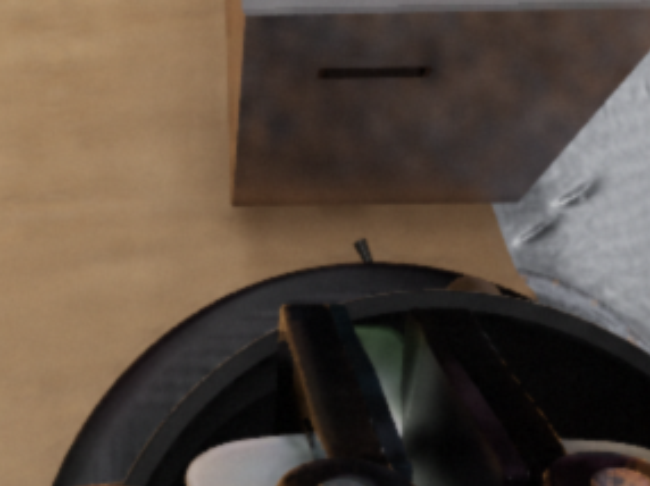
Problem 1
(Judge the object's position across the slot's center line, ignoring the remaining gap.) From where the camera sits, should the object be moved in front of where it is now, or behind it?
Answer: in front

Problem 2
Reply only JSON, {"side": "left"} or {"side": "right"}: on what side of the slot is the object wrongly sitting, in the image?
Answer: {"side": "left"}

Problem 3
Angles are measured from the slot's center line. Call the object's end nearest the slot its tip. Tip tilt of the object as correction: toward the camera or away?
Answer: As correction, the tip should be tilted 8° away from the camera.

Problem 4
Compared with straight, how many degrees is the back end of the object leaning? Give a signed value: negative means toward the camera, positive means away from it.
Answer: +8°
